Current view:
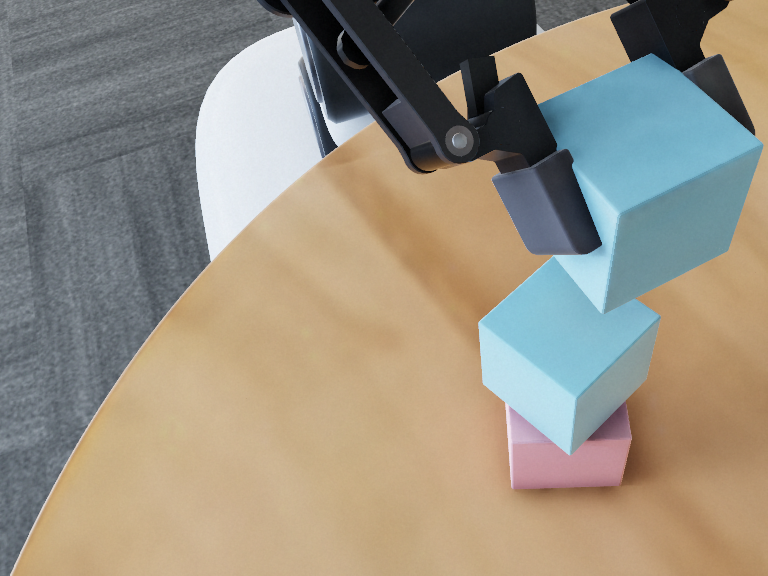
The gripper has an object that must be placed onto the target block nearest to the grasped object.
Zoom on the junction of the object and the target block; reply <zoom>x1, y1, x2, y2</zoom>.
<zoom>328, 30, 768, 470</zoom>
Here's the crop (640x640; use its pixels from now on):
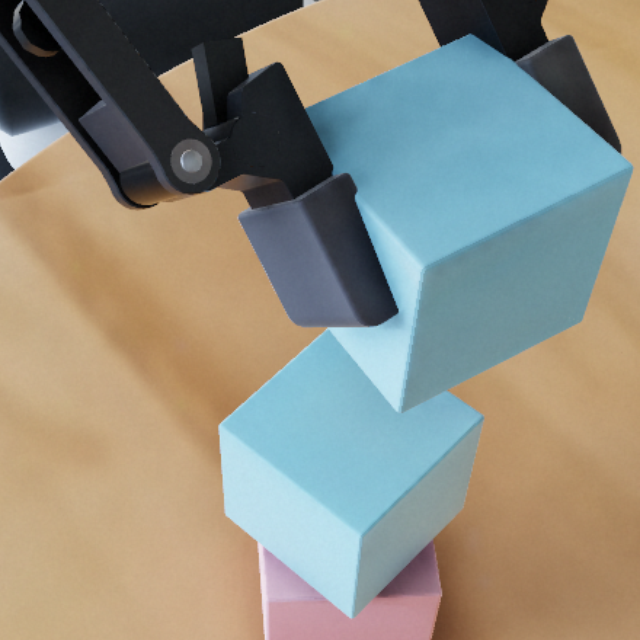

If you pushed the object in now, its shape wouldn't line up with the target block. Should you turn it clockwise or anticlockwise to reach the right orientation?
Turn it anticlockwise.

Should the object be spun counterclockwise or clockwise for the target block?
Counterclockwise

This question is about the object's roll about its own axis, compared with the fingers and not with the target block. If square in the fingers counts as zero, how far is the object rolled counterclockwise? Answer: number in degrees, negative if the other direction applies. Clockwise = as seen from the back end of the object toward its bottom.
-8

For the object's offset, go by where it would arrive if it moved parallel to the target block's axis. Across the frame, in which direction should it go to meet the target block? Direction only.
left

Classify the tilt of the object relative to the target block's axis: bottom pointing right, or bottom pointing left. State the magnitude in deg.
1° left

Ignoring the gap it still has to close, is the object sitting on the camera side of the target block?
No

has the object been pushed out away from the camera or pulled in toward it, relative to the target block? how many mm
pushed out away from the camera, 3 mm
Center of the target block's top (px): (350,420)
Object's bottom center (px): (425,295)
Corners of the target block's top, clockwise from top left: (216,425), (339,315), (487,414), (362,538)
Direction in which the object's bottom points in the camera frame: [0.11, 0.58, 0.81]
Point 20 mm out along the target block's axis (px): (356,346)

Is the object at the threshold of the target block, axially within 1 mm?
No
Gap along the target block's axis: 30 mm
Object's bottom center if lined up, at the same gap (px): (359,305)
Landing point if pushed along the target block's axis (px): (408,411)
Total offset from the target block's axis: 9 mm
